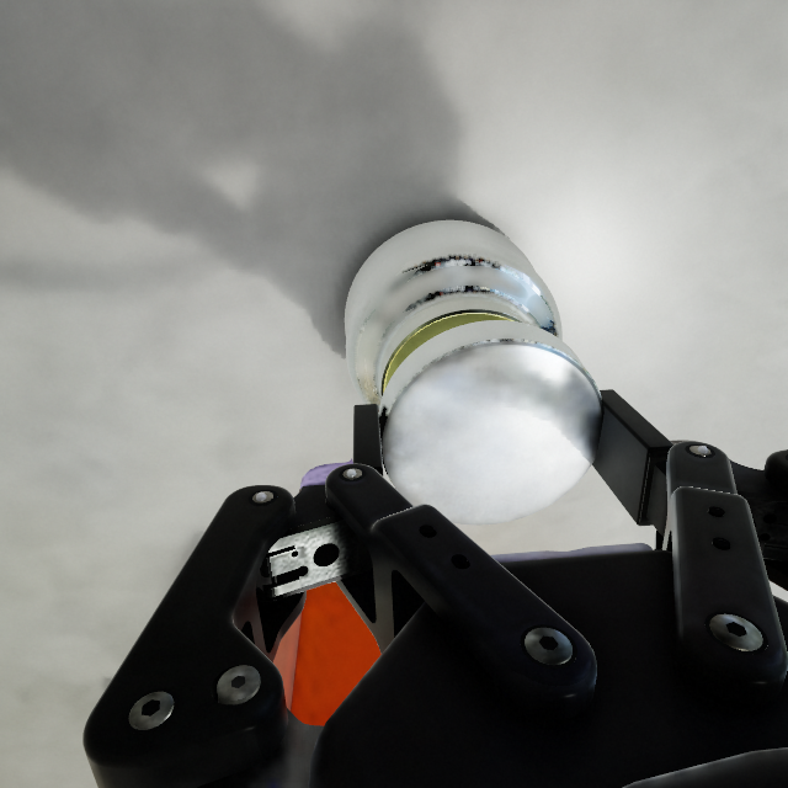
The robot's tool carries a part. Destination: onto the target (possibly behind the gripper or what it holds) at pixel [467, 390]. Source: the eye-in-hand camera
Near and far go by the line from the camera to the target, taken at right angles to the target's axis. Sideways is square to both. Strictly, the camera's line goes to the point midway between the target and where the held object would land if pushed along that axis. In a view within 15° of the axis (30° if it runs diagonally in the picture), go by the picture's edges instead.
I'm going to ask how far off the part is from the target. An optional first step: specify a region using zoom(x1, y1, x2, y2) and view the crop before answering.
zoom(300, 260, 610, 570)
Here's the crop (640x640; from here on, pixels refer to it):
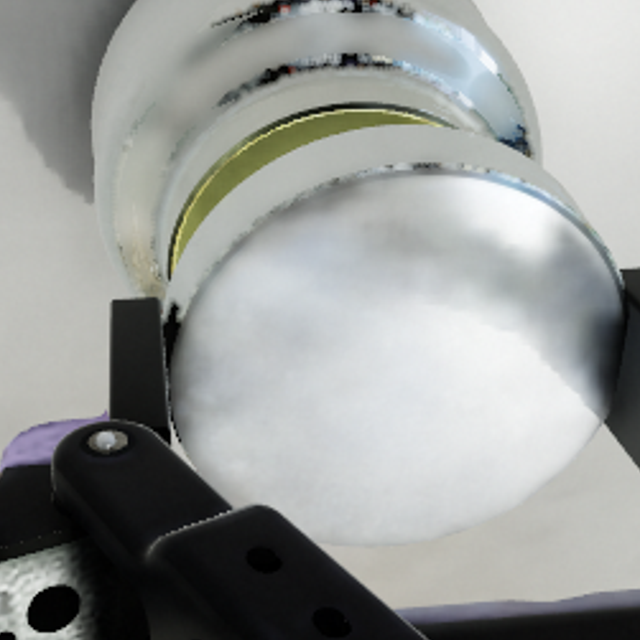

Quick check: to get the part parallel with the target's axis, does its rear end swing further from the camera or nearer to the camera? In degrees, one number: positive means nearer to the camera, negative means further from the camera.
-1

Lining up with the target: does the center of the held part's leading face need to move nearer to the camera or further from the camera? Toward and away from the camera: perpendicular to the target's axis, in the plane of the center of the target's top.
further

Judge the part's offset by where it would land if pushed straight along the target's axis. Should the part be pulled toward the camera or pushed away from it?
pushed

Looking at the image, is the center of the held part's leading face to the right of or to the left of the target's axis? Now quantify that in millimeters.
right, 2 mm

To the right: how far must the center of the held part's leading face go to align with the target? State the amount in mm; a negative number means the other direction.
-2

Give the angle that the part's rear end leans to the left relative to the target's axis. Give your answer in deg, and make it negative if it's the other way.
0

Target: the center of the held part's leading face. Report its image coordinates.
(381, 326)

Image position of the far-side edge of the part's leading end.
(434, 482)

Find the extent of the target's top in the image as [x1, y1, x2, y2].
[165, 106, 519, 410]

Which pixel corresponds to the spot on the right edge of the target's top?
(521, 209)

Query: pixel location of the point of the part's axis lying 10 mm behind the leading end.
(396, 366)

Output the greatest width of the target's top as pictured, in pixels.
363 px

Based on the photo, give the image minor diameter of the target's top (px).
298 px

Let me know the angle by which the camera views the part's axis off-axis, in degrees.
36°

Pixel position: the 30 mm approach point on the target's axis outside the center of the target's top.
(383, 381)

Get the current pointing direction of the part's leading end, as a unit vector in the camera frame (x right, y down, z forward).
[-0.07, -0.51, 0.86]

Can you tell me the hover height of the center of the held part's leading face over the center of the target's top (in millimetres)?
21 mm

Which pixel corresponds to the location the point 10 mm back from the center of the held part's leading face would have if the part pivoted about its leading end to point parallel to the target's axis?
(395, 367)

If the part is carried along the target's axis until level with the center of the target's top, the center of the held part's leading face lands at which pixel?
(355, 253)
